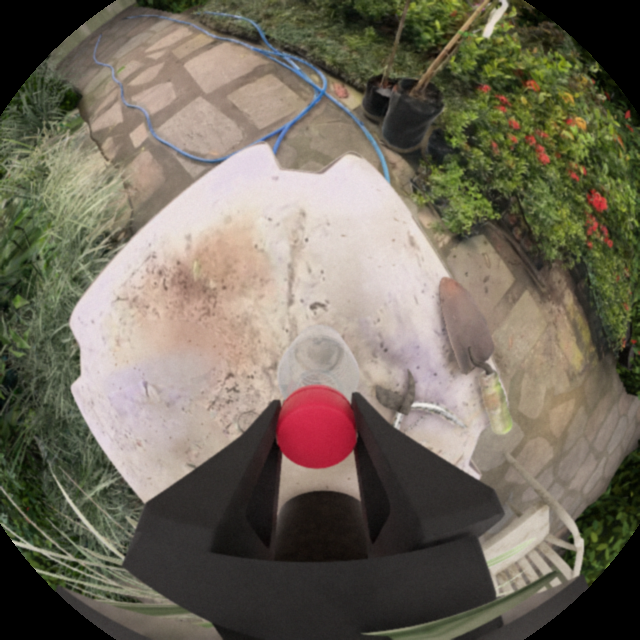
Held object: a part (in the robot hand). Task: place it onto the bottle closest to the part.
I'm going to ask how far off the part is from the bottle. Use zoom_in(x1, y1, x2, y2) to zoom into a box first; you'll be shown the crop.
zoom_in(260, 340, 380, 460)
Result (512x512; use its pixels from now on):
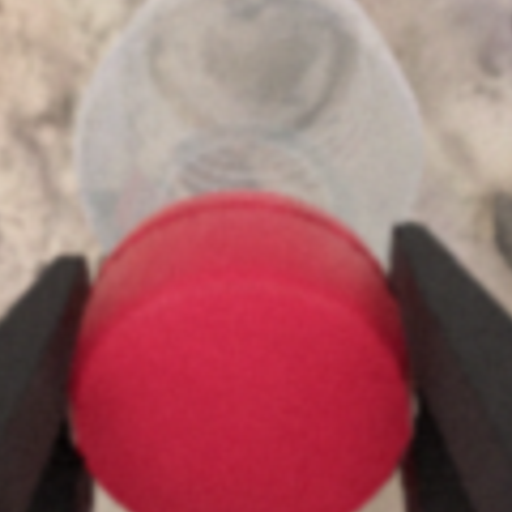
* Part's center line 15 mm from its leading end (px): (241, 409)
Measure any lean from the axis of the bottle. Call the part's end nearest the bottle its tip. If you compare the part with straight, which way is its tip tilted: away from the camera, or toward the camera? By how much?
Toward the camera, 5 degrees
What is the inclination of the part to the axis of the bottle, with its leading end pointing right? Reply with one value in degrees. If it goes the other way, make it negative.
-1
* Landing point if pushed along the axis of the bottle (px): (245, 234)
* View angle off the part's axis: 29°
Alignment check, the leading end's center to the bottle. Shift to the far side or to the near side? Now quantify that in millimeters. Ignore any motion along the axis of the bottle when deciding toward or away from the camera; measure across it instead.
Far side, 5 mm
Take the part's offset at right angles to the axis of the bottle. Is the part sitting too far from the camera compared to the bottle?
No
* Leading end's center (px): (242, 330)
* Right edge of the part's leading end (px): (397, 333)
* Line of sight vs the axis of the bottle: 21°
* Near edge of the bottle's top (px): (247, 180)
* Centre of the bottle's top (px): (243, 272)
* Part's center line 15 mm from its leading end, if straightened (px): (239, 397)
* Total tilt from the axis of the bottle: 5°
